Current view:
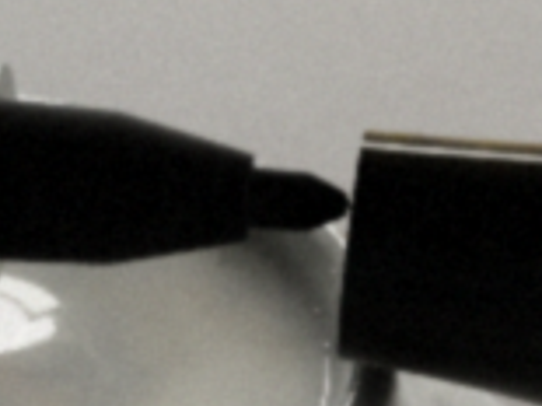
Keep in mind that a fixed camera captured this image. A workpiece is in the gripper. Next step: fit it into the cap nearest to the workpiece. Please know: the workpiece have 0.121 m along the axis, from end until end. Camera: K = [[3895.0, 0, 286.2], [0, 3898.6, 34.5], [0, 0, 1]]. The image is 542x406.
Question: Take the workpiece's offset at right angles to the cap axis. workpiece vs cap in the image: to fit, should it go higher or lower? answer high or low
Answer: low
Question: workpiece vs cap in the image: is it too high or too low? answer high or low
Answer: high
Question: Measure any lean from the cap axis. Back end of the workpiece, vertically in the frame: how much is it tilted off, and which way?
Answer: 2°, down
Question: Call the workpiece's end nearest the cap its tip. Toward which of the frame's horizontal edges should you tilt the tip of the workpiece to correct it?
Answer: Toward the bottom edge
